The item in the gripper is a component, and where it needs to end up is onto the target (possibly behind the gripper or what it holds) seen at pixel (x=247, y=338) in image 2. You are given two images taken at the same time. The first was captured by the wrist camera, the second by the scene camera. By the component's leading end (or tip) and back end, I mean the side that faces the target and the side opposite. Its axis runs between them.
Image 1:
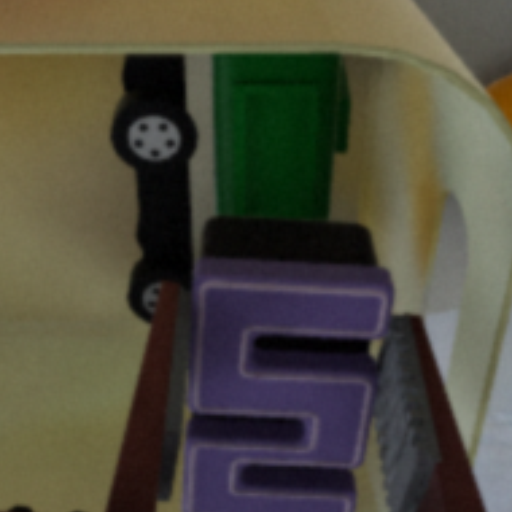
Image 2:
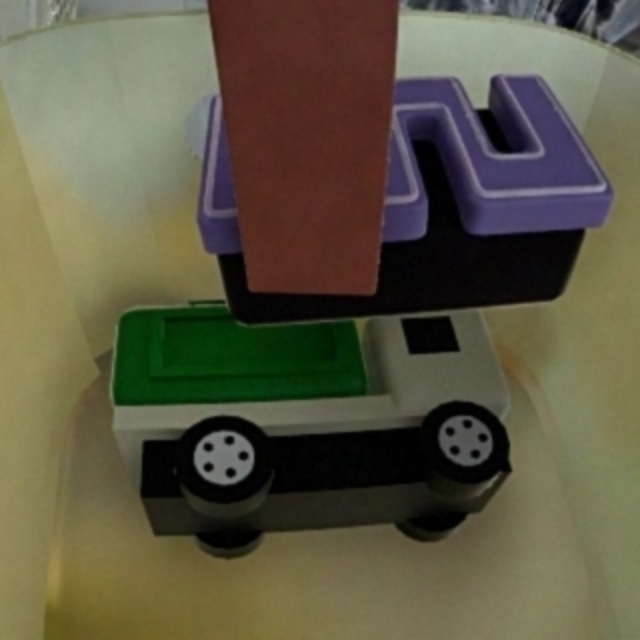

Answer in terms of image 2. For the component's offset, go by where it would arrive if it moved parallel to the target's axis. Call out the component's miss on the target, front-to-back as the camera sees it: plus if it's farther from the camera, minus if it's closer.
+6 mm
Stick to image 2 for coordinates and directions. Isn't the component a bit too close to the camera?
No
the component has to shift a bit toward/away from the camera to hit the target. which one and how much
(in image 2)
toward, 6 mm
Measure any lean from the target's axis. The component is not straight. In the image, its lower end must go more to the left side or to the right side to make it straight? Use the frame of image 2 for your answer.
left
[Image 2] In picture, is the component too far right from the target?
Yes
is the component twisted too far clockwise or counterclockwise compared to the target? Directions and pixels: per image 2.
clockwise
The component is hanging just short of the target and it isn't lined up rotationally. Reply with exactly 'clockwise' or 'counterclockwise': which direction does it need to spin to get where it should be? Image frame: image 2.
counterclockwise
